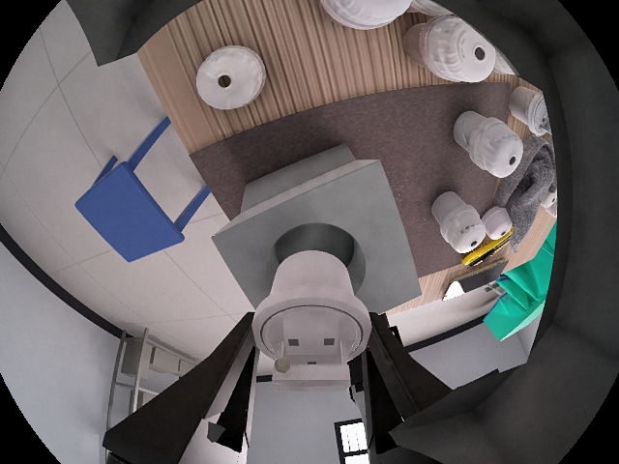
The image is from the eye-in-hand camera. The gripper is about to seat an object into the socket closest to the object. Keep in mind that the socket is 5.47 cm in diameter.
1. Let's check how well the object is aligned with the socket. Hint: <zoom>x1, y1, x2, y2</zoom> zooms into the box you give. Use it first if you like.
<zoom>170, 160, 450, 440</zoom>
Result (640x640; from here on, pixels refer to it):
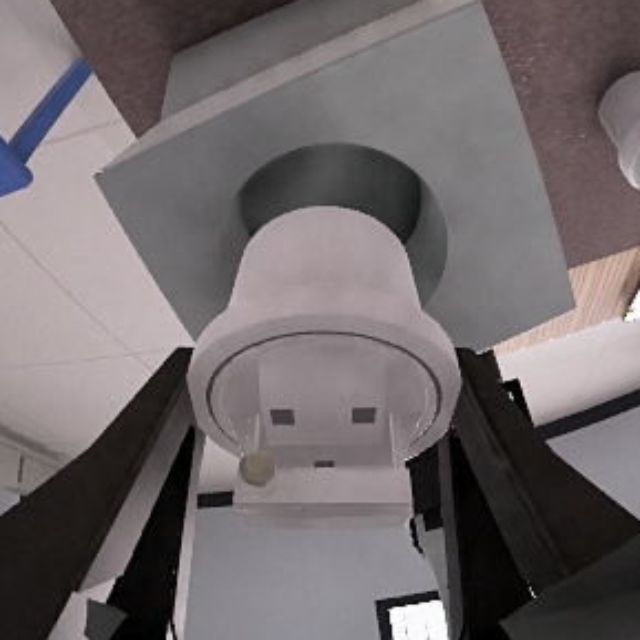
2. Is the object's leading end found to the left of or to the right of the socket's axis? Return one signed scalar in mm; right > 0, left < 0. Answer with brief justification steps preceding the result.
Leading end at (325, 277), socket at (334, 254)
Gap along the axis ≈ 4.9 mm
Pushed straight in, it lands at (324, 267)
Its miss has a component of 10.4 px left
Scale that way ≈ 4.2 px/mm
Offset = 10.4 / 4.2 = 2.5 mm
Answer: -2.5
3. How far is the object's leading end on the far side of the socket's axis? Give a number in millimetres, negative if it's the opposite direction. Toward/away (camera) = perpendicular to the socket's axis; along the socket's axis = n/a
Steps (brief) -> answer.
Leading end at (325, 277), socket at (334, 254)
Gap along the axis ≈ 4.9 mm
Pushed straight in, it lands at (324, 267)
Its miss has a component of 11.9 px to the far side
Scale that way ≈ 3.71 px/mm
Offset = 11.9 / 3.71 = 3.2 mm
Answer: 3.2
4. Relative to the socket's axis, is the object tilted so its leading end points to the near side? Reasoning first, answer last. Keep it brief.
If it were straight, the object would be seen about 29° from end-on
It's seen about 40° from end-on
Its rear end leans 40 - 29 = 11° to the far side, so its leading end points to the near side
Answer: Yes
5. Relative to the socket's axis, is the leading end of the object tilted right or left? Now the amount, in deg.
Right, 1°
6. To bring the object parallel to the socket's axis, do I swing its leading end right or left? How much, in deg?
Left, 1°
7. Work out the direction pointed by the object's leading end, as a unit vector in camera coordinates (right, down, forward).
[0.01, -0.46, 0.89]
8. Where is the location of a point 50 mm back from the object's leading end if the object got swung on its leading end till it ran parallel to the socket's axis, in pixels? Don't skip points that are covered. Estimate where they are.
(329, 433)
